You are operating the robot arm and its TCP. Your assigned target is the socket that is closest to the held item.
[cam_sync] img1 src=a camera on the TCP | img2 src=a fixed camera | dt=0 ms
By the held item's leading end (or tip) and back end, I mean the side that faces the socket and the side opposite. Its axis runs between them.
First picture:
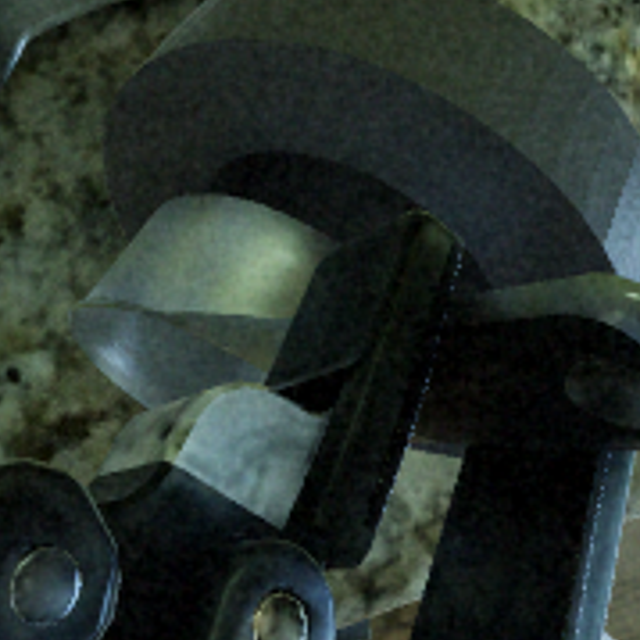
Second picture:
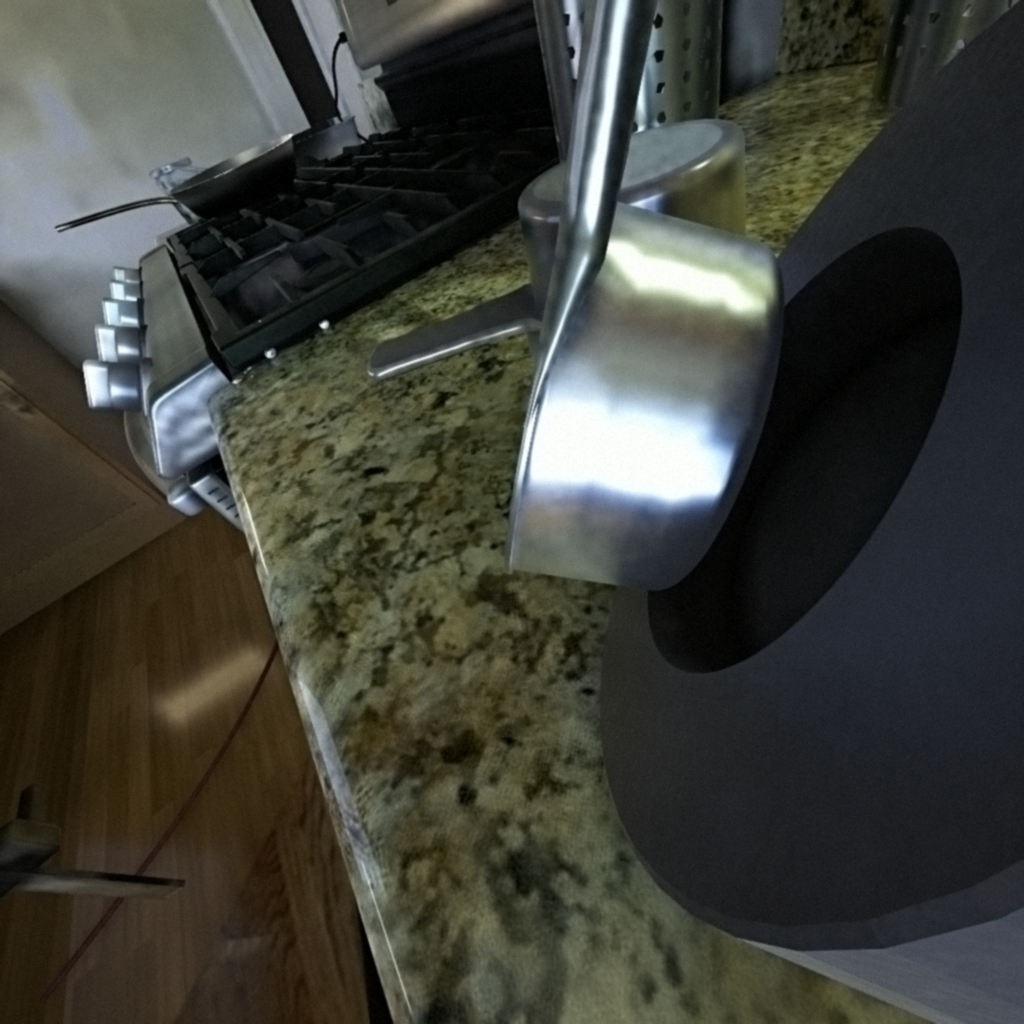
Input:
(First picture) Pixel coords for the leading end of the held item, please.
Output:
(286, 281)

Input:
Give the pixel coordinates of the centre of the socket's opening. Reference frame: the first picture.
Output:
(340, 280)

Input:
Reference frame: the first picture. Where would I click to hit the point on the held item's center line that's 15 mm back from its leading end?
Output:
(247, 351)

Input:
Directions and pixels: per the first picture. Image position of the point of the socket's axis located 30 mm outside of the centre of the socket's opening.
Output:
(263, 409)

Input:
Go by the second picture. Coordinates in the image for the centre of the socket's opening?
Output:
(744, 464)

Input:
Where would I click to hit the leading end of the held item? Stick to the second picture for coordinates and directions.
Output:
(697, 431)

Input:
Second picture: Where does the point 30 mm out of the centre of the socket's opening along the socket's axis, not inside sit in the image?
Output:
(556, 391)

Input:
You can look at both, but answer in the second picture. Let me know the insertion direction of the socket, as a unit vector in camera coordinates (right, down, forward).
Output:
[0.93, 0.37, -0.03]

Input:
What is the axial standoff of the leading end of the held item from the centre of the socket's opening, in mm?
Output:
6.3

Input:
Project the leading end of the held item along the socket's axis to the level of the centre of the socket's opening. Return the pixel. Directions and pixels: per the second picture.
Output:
(733, 445)

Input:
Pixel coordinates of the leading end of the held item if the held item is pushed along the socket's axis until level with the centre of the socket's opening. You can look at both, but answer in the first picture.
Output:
(301, 257)

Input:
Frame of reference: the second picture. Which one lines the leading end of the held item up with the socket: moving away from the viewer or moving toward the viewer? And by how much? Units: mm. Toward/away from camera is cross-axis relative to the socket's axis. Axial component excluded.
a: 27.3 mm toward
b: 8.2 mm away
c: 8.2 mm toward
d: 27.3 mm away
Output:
c

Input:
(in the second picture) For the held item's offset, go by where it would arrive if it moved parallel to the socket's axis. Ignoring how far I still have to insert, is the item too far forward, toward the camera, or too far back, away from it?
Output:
It's too far back.

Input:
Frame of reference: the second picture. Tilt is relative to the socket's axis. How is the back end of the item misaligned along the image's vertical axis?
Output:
Tilted down
